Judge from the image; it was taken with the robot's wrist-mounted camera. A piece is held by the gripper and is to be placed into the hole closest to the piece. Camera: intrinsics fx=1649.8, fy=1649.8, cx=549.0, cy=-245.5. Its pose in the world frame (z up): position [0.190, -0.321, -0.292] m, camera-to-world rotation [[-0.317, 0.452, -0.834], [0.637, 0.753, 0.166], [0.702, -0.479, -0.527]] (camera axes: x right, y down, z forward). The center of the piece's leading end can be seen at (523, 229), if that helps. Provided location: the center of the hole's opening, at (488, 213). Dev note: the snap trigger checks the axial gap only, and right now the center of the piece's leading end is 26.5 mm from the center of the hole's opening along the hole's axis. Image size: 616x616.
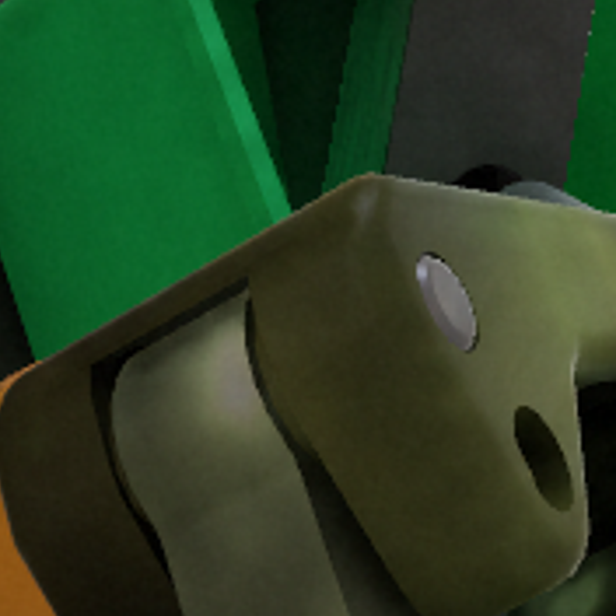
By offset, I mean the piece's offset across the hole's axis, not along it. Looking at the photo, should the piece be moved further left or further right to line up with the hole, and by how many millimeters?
Further right, 1 mm
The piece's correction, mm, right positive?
1 mm
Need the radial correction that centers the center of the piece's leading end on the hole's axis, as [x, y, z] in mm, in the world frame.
[0.9, 3.5, -0.8]
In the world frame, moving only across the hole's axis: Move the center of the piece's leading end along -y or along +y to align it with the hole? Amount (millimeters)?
+y, 4 mm
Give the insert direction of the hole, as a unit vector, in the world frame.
[-0.68, 0.00, -0.73]
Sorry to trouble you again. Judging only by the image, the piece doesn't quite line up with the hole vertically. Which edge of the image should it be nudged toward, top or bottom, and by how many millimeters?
Bottom, 3 mm
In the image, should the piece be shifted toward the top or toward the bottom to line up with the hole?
Toward the bottom
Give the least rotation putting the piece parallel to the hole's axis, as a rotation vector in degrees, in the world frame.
[-1, 2, 0]
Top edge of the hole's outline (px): (488, 164)
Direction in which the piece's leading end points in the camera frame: [-0.32, 0.08, 0.94]
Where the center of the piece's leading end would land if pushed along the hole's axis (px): (480, 194)
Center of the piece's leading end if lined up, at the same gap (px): (532, 250)
